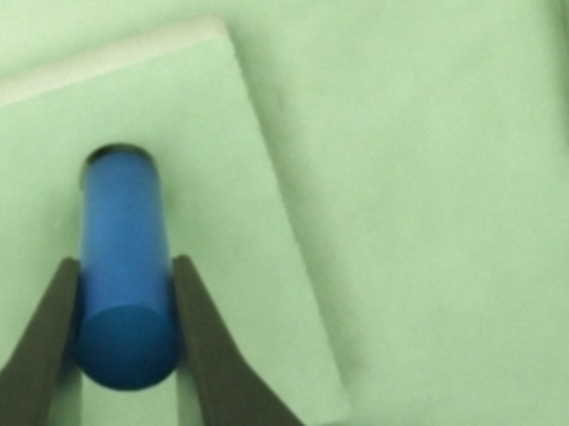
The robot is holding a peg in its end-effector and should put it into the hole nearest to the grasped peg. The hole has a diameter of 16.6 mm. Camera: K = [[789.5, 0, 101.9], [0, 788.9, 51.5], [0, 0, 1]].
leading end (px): (122, 185)
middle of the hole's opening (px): (120, 179)
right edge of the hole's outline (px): (161, 178)
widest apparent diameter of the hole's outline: 81 px
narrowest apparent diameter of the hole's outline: 69 px
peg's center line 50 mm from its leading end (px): (128, 348)
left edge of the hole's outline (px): (79, 179)
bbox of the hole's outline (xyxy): [79, 144, 160, 213]
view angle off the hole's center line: 32°
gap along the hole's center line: 1.9 mm
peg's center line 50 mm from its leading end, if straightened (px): (124, 373)
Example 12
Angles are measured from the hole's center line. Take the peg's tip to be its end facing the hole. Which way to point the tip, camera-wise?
Toward the camera.
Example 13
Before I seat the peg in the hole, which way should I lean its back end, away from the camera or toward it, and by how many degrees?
Away from the camera, by 5 degrees.
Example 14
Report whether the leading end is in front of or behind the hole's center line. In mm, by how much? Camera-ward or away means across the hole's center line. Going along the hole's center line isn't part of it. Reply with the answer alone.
behind, 0.3 mm
